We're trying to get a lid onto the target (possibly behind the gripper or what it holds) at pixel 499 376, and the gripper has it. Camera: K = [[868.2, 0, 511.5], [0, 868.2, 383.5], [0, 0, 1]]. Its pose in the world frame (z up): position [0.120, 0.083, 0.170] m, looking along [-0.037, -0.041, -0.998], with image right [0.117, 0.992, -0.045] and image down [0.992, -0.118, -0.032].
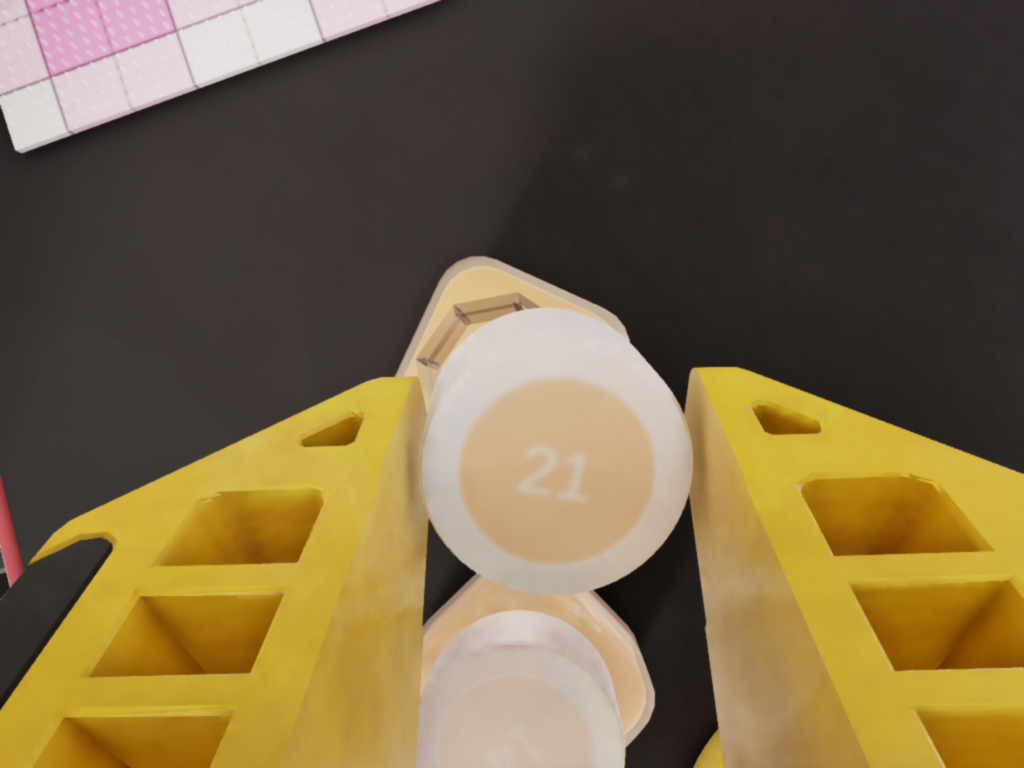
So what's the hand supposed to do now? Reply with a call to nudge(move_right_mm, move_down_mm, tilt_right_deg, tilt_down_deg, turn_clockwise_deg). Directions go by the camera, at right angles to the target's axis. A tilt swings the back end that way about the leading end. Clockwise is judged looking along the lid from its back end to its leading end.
nudge(-6.1, -5.9, -4, -15, 0)
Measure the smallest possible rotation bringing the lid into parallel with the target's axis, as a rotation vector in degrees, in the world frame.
[2, -16, 0]
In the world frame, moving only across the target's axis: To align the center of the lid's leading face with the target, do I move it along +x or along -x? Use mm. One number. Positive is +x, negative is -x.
-6.6
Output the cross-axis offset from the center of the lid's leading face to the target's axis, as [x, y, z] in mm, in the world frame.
[-6.6, -5.3, 0.0]
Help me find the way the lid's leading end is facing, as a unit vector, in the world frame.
[-0.27, -0.04, -0.96]
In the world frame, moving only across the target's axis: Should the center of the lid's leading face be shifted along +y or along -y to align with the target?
-y
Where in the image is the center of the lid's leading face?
(544, 421)
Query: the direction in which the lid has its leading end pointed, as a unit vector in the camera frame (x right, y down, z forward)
[-0.03, -0.23, 0.97]
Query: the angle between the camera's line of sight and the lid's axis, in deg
16
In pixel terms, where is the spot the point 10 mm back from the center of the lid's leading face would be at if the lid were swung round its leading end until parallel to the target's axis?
(544, 423)
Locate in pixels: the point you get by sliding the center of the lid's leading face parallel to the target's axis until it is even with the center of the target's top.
(545, 421)
